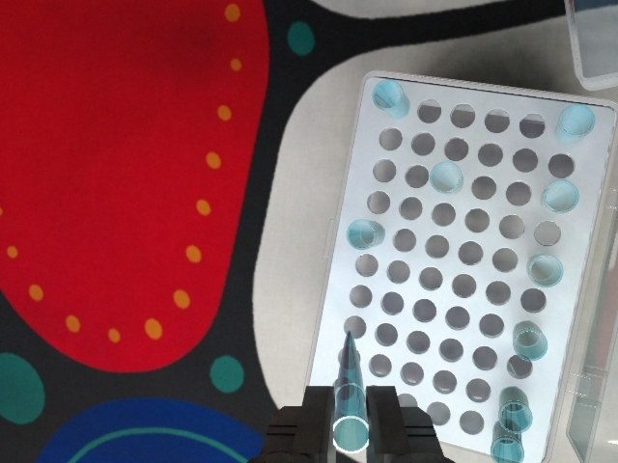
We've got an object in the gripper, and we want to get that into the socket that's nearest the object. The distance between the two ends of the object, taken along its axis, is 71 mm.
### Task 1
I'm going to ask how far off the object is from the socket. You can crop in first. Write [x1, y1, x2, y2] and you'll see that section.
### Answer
[300, 290, 400, 390]
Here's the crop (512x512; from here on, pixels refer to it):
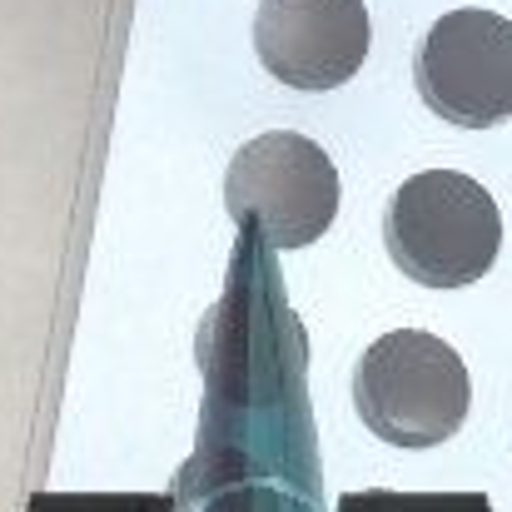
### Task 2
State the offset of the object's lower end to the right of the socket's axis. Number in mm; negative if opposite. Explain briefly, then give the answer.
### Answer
Leading end at (253, 217), socket at (281, 189)
Gap along the axis ≈ 0.9 mm
Pushed straight in, it lands at (256, 215)
Its miss has a component of 25.1 px left
Scale that way ≈ 15.22 px/mm
Offset = 25.1 / 15.22 = 1.6 mm
So: -1.6
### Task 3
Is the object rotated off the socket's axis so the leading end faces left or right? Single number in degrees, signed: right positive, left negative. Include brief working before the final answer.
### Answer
Leading end at (253, 217)
30 mm back along its center line: (255, 390)
If it were straight, that would be at (138, 309)
The difference has a component of 113.3 px right
At about 17.62 px/mm, that's 113.3 / 17.62 = 6.4 mm
Its rear end leans asin(6.4 / 30) = 12° that way, so its leading end points left
So: -12
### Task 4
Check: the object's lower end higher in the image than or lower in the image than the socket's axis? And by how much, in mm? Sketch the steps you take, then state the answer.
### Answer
Leading end at (253, 217), socket at (281, 189)
Gap along the axis ≈ 0.9 mm
Pushed straight in, it lands at (256, 215)
Its miss has a component of 26.7 px toward the bottom of the picture
Scale that way ≈ 15.46 px/mm
Offset = 26.7 / 15.46 = 1.7 mm
So: 1.7 mm lower
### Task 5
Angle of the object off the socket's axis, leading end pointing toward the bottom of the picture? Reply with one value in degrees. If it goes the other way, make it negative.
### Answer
-8
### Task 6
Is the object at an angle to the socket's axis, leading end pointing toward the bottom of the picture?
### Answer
no
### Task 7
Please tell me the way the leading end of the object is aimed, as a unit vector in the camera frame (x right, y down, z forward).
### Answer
[0.06, -0.16, 0.99]
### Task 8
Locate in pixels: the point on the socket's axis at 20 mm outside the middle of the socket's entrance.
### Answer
(211, 244)
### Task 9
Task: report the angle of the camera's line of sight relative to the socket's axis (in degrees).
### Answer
15
